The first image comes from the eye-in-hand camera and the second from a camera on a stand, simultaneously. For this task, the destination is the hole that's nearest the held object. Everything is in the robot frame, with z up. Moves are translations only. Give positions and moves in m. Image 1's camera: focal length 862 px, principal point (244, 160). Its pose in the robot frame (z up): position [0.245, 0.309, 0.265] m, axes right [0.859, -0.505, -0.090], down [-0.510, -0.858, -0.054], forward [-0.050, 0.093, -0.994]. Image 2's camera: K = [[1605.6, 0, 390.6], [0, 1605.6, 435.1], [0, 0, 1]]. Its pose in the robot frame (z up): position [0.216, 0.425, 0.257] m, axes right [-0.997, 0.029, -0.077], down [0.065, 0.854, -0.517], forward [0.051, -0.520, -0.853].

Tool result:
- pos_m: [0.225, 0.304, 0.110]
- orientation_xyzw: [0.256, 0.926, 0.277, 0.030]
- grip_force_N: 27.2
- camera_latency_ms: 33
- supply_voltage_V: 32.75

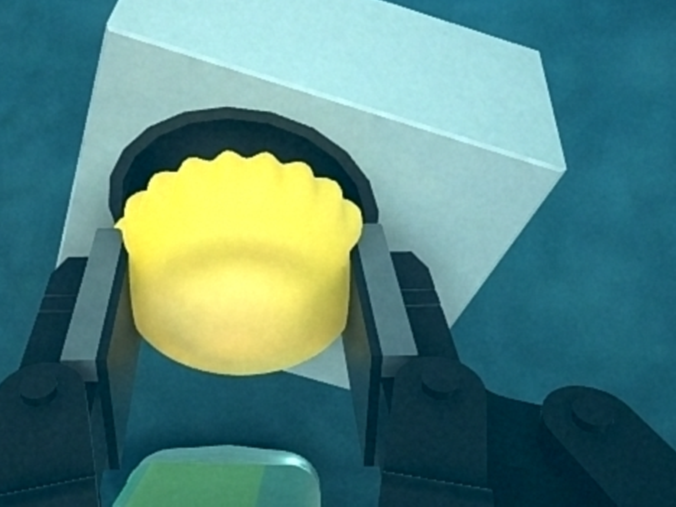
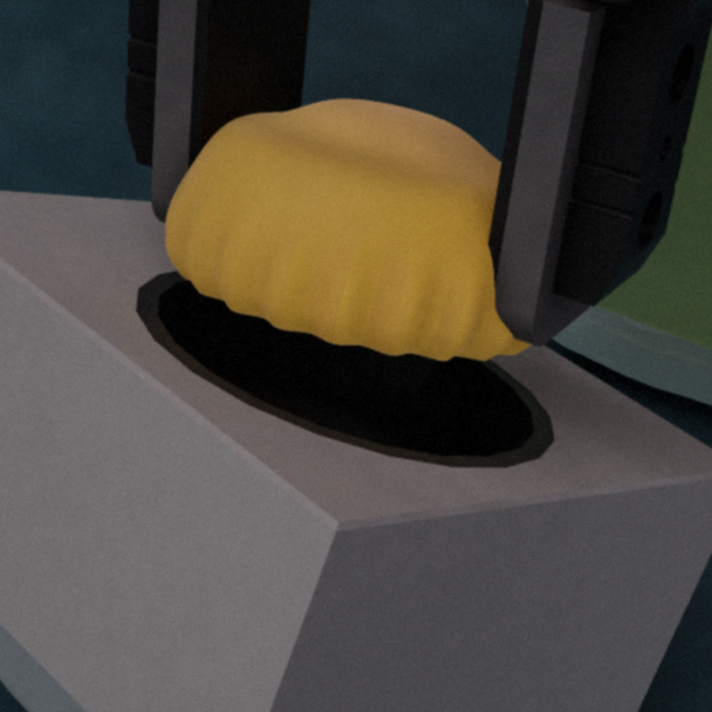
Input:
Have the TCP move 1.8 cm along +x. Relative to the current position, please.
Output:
[0.018, 0.000, 0.000]
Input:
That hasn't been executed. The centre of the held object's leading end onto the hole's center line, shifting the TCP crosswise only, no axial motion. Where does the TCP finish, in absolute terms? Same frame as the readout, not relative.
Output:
[0.223, 0.303, 0.109]
